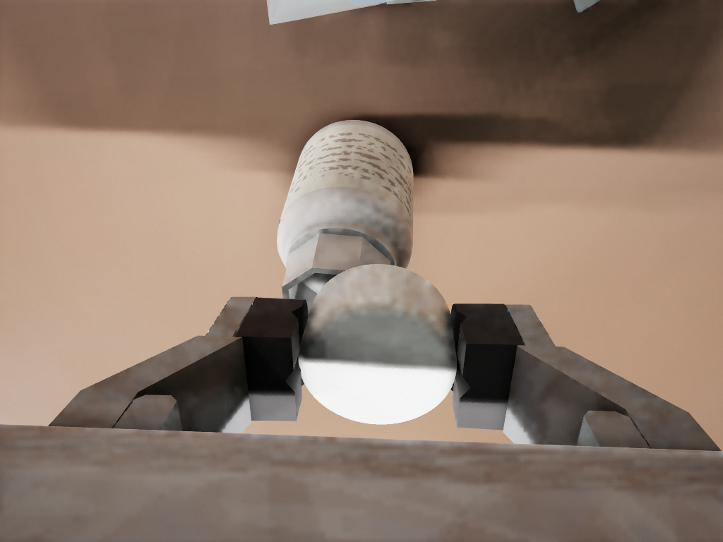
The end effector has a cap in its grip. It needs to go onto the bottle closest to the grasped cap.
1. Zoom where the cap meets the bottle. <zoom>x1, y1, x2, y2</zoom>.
<zoom>200, 170, 530, 500</zoom>
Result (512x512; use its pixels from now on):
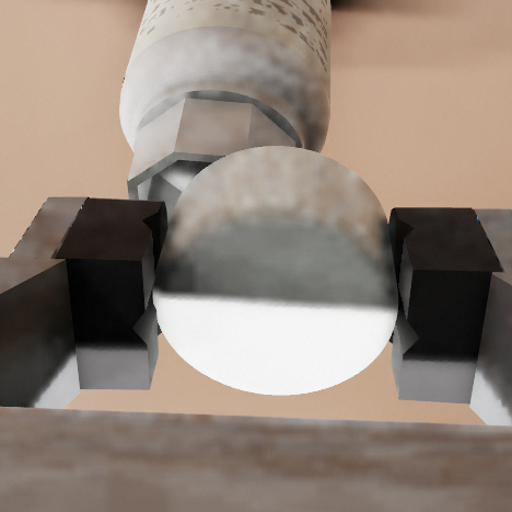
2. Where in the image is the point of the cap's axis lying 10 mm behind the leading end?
(275, 288)
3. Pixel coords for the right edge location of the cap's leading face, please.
(387, 254)
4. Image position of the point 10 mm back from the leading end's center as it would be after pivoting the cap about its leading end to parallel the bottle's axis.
(274, 303)
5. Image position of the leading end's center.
(278, 240)
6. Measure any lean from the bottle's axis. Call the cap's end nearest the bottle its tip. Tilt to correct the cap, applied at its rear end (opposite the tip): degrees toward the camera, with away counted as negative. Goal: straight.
-15°
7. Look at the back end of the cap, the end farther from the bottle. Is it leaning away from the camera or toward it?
Toward it
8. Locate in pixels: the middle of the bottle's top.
(209, 211)
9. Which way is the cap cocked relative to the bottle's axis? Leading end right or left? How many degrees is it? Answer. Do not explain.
right, 1°
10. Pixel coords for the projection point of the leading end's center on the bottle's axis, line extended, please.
(206, 234)
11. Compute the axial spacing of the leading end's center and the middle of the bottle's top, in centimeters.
0.41 cm
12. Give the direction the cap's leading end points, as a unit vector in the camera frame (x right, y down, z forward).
[0.08, -0.50, 0.86]
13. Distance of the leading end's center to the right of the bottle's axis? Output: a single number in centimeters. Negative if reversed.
0.99
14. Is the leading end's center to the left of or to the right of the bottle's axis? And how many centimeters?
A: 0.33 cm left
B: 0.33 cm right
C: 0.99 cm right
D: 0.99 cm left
C
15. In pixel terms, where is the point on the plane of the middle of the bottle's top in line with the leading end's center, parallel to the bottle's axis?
(280, 216)
